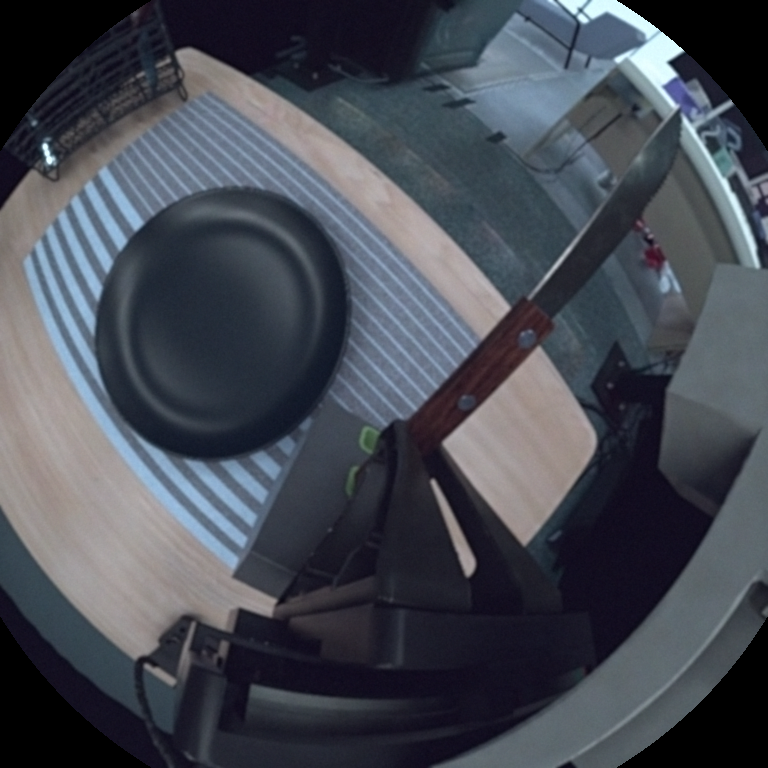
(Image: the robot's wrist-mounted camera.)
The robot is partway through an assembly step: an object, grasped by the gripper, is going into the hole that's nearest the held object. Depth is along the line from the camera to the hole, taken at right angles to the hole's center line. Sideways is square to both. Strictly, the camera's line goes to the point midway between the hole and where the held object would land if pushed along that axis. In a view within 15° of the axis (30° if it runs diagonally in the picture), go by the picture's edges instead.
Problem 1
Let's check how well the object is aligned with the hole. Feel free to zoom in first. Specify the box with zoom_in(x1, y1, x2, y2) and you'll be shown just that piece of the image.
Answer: zoom_in(290, 400, 430, 540)
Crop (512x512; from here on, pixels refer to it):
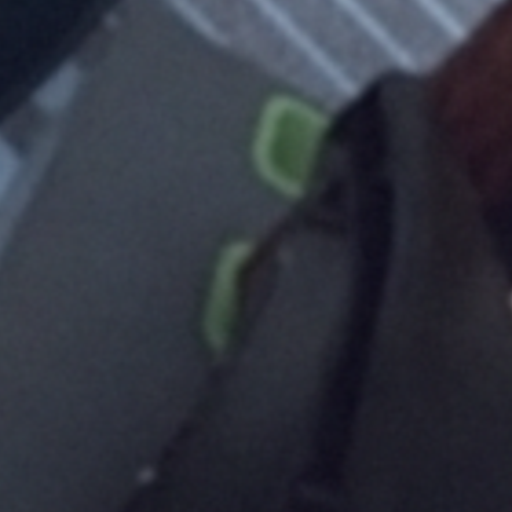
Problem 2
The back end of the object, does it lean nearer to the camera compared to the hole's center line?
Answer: yes
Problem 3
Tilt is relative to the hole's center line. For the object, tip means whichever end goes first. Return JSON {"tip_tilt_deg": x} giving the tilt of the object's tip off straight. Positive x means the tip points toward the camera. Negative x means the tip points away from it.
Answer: {"tip_tilt_deg": -4}
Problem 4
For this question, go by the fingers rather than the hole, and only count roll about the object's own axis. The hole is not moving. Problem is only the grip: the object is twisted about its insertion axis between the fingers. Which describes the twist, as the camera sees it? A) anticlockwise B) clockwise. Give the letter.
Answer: A
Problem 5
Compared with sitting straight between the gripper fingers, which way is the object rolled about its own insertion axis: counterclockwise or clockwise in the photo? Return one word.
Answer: counterclockwise
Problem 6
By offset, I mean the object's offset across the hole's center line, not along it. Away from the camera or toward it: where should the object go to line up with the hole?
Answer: Away from it
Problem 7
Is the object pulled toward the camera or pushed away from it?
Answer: pulled
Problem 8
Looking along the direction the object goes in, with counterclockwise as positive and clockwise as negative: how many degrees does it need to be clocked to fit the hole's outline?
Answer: -13°
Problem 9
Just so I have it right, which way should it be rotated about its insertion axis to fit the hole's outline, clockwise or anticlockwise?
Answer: Clockwise
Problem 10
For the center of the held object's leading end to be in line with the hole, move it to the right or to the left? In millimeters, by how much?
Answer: 2.6 mm right
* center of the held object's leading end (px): x=280, y=314
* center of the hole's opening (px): x=295, y=328
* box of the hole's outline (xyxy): [214, 247, 367, 411]
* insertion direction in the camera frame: [-0.54, 0.71, 0.45]
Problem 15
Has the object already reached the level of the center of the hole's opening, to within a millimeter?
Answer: no
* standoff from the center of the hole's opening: 6.5 mm
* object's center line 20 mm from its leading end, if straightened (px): x=373, y=219
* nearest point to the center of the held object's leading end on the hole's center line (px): x=322, y=302
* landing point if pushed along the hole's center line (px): x=253, y=341
